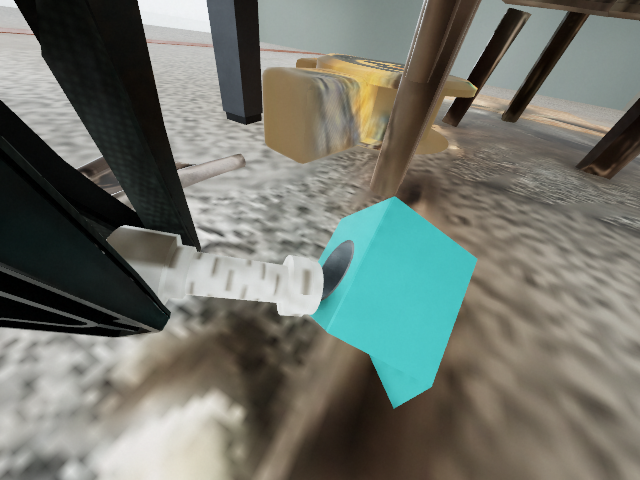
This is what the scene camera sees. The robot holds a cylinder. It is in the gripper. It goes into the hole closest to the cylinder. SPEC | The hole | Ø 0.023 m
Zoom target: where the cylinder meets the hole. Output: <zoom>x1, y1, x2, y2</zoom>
<zoom>50, 130, 360, 440</zoom>
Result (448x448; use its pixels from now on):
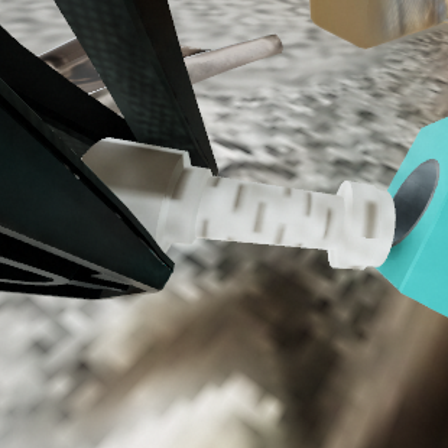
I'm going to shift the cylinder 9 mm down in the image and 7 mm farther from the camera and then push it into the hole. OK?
No. That move goes the wrong way. Tilt the cylinder's back end 20° up in the image and 7° farther from the camera, pivoting on its leading end. Move the cylinder 9 mm up in the image and 7 mm farther from the camera. Then guide it straight in.
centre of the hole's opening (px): (408, 201)
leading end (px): (381, 227)
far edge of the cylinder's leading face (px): (369, 220)
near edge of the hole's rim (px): (424, 207)
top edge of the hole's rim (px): (430, 162)
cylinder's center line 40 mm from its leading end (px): (179, 202)
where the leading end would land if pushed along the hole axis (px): (399, 238)
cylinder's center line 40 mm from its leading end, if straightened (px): (215, 133)
